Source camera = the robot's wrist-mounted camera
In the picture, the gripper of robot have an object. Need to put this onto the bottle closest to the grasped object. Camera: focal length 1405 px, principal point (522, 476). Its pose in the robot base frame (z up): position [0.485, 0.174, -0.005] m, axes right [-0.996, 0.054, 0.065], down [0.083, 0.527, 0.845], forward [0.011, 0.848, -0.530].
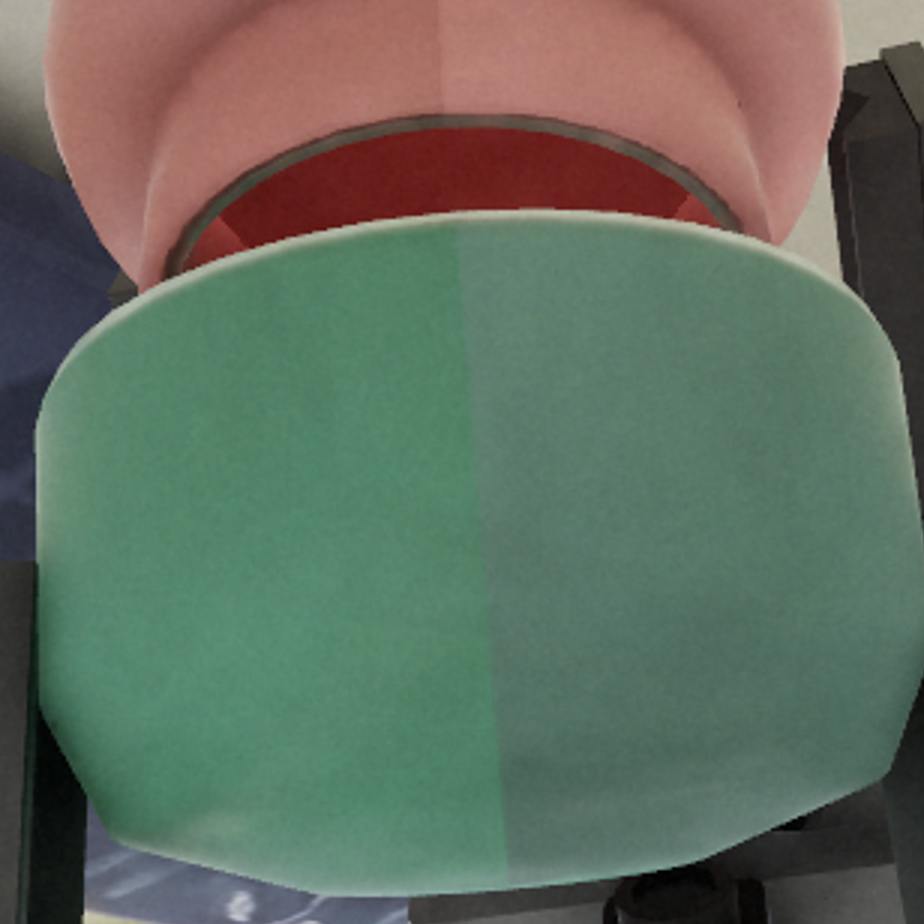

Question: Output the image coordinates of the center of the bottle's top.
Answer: (462, 325)
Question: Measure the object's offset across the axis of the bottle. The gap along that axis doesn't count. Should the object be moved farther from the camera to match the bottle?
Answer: No
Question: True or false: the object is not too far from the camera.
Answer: False
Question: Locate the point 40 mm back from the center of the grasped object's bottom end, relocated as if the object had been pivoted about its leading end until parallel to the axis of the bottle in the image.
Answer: (497, 855)
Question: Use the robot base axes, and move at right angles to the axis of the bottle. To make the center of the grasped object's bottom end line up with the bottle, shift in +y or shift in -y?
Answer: -y
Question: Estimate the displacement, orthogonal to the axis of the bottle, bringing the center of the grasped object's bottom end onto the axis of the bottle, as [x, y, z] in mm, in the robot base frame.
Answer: [0.4, -2.9, 0.0]
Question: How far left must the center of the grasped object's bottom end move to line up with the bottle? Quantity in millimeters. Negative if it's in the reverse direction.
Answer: 1
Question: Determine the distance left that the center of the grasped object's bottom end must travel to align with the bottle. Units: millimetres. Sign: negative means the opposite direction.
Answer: 1
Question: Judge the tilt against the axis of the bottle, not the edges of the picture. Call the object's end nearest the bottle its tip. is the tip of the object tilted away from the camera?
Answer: no
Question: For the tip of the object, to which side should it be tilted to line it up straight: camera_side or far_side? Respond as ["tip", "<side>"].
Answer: ["tip", "far_side"]
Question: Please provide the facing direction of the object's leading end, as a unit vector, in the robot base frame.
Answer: [0.01, -0.20, -0.98]
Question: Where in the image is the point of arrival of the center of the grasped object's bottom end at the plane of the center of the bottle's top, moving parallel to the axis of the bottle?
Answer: (468, 344)
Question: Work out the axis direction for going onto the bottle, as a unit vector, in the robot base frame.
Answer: [0.00, 0.00, -1.00]
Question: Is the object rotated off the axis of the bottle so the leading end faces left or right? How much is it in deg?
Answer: left, 1°
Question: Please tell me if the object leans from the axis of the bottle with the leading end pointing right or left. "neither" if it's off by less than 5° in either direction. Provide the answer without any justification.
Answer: neither
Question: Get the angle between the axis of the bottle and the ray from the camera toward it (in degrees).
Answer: 52°
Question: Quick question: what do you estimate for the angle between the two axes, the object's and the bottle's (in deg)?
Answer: 11°
